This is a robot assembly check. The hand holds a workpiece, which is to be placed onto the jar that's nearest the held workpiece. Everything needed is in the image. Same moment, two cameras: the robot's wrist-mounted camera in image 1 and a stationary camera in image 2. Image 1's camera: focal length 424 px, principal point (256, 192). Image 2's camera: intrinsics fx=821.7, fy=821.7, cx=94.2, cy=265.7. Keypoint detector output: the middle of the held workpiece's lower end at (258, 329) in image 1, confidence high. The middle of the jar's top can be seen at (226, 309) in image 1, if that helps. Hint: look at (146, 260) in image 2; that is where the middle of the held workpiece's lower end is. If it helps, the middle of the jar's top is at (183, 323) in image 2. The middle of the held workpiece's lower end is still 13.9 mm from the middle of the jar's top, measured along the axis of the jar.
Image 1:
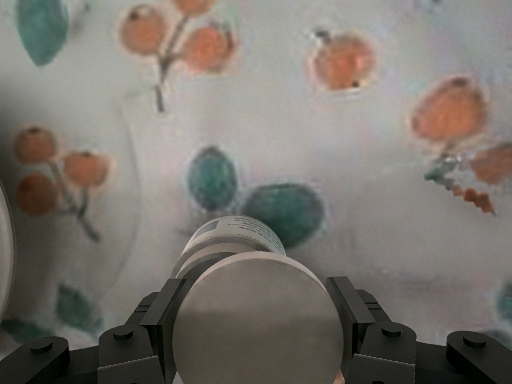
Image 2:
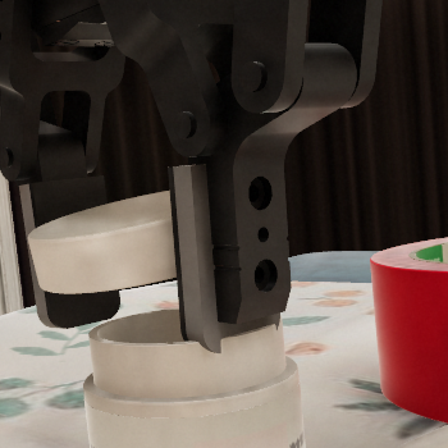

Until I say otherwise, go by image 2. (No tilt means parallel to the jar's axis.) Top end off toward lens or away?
toward
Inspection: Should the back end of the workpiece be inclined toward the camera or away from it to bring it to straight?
The back end should be inclined 4.9° away from the camera.
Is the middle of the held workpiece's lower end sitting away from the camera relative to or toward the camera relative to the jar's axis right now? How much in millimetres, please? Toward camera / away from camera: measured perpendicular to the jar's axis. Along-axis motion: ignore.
Away, 8.9 mm
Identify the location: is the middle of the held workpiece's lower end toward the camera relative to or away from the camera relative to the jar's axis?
Away
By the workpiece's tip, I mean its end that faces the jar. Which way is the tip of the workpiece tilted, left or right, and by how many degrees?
Right, 6.1 degrees
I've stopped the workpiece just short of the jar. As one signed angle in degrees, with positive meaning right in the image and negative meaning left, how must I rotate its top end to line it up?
6.1°
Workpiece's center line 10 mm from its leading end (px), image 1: (257, 341)
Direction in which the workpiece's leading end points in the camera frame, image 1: [0.02, -0.04, 1.00]
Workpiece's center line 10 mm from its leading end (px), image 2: (136, 218)
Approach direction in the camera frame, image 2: [0.11, 0.99, 0.11]
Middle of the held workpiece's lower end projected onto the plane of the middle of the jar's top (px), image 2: (152, 319)
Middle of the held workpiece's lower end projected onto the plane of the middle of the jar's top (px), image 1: (258, 309)
